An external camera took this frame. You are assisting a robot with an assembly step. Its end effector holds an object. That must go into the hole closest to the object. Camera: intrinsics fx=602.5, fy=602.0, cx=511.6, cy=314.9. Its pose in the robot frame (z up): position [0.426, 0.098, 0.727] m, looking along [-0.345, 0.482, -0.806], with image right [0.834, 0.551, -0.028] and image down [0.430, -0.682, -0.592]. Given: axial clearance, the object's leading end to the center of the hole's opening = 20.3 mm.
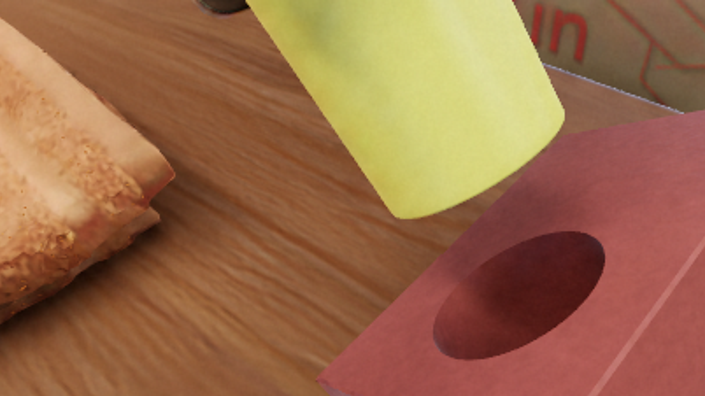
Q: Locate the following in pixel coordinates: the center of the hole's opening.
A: x=515, y=290
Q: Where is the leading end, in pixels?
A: x=475, y=161
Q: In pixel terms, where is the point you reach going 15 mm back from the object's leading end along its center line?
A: x=421, y=67
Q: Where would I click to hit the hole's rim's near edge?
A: x=540, y=337
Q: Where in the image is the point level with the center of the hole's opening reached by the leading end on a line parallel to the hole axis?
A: x=535, y=265
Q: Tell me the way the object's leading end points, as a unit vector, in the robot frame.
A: [0.54, -0.01, -0.84]
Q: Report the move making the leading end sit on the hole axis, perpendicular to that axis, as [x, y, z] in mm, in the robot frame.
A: [0.0, -6.3, 0.0]
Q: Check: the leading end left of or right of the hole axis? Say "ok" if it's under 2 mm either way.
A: Right
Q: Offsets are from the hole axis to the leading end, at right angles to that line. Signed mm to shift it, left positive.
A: 5 mm
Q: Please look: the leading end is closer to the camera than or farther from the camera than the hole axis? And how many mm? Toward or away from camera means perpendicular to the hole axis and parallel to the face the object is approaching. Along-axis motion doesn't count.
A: 4 mm farther
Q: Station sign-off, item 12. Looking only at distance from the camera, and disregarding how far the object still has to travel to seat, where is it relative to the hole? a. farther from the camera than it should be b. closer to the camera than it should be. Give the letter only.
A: a
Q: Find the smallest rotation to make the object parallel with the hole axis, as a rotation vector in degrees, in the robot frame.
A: [1, 1, 0]
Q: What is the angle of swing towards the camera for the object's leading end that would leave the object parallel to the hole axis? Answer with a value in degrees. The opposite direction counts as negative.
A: -1
